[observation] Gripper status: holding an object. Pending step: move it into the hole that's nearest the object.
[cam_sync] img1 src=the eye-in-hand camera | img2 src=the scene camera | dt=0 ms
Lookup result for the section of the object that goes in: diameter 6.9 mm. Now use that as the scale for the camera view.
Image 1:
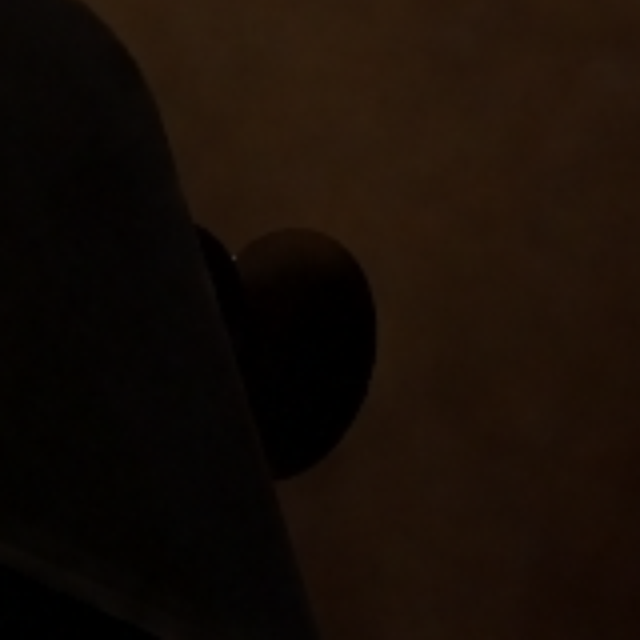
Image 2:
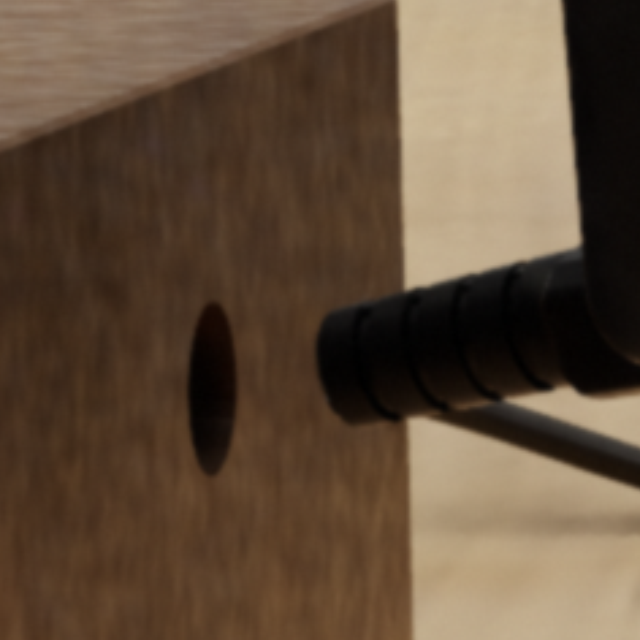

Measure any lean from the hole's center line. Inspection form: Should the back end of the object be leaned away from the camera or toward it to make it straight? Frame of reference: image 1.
The back end should be leaned 18° away from the camera.

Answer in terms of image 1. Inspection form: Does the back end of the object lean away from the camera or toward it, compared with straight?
The back end leans 18° toward the camera.

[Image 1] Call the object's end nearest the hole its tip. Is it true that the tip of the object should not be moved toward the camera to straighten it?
No

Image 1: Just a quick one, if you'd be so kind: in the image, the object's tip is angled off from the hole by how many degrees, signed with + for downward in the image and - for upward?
-5°

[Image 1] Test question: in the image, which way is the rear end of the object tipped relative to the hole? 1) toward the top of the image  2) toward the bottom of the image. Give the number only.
2

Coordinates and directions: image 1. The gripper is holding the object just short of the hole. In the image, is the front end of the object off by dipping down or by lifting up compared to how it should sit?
up

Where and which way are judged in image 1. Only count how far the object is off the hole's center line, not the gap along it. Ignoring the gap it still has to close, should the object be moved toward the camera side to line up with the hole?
No

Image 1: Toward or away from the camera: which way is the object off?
Toward the camera

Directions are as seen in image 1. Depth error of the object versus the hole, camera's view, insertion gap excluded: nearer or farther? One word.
nearer
